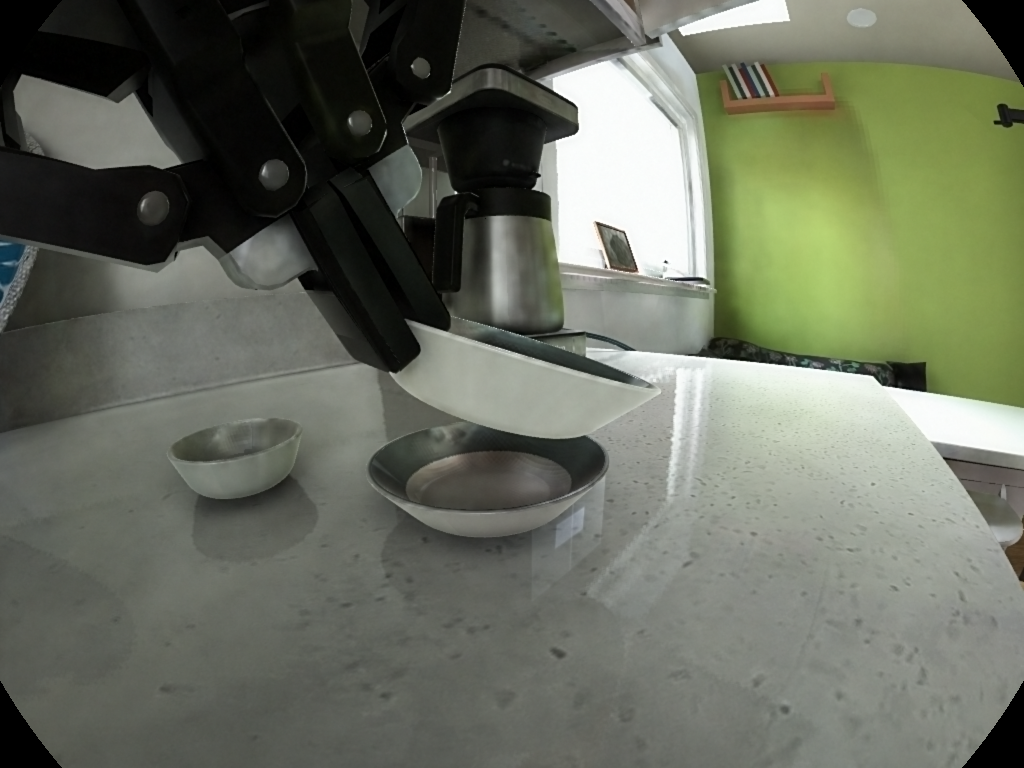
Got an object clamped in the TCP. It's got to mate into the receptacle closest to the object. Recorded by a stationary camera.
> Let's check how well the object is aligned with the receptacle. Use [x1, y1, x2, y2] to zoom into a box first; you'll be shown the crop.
[270, 178, 860, 768]
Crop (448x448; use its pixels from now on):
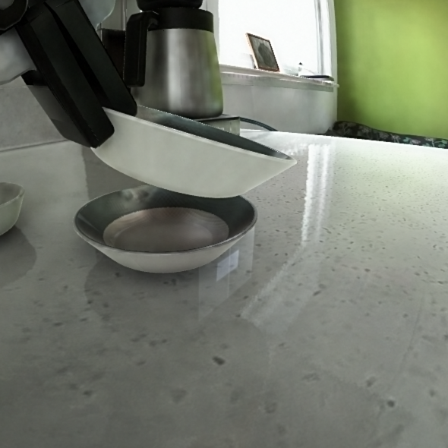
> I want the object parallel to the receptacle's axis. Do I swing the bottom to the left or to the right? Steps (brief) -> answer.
Bottom at (166, 171)
20 mm back along its center line: (182, 121)
If it were straight, that would be at (165, 119)
The difference has a component of 16.8 px to the right
At about 2.68 px/mm, that's 16.8 / 2.68 = 6.3 mm
Its back end leans asin(6.3 / 20) = 18° that way, so its bottom points to the left
Final answer: right
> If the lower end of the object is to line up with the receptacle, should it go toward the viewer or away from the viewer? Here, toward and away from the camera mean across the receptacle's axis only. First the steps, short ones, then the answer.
Bottom at (166, 171), receptacle at (164, 209)
Gap along the axis ≈ 25.9 mm
Pushed straight in, it lands at (169, 233)
Its miss has a component of 23.7 px toward the viewer
Scale that way ≈ 0.87 px/mm
Offset = 23.7 / 0.87 = 27.2 mm
Final answer: away
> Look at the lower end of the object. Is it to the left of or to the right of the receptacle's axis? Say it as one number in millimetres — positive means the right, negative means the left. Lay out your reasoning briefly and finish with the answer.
Bottom at (166, 171), receptacle at (164, 209)
Gap along the axis ≈ 25.9 mm
Pushed straight in, it lands at (169, 233)
Its miss has a component of 3.3 px to the right
Scale that way ≈ 2.23 px/mm
Offset = 3.3 / 2.23 = 1.5 mm
Final answer: 1.5
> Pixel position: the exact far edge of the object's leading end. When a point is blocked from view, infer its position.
(165, 157)
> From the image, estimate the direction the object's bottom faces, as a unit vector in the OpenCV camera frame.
[-0.29, 0.94, 0.15]
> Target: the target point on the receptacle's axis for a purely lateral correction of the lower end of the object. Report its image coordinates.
(162, 157)
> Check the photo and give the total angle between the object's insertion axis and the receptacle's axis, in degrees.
18°
